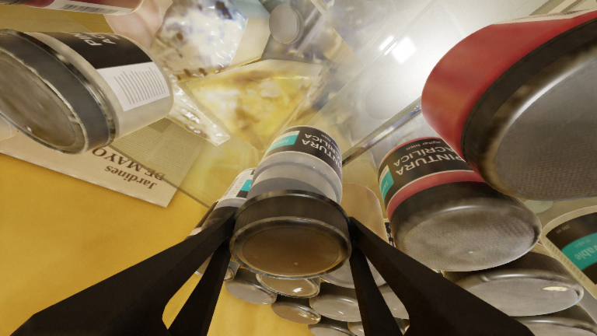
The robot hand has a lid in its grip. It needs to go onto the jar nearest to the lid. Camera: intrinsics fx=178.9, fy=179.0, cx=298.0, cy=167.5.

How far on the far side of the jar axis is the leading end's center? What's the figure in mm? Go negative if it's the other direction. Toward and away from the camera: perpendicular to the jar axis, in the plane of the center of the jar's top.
+0.8

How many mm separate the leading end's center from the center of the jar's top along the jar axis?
11.7 mm

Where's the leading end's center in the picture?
(291, 230)

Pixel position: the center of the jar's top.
(289, 213)

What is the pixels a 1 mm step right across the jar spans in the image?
1.5

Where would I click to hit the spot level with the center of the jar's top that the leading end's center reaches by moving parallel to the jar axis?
(295, 215)

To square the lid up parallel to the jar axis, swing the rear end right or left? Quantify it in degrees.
Left, 10°

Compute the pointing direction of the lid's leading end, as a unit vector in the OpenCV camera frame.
[0.01, -0.61, 0.79]

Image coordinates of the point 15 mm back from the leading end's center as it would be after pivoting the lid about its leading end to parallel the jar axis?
(286, 253)

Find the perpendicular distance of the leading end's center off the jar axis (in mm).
4.4 mm
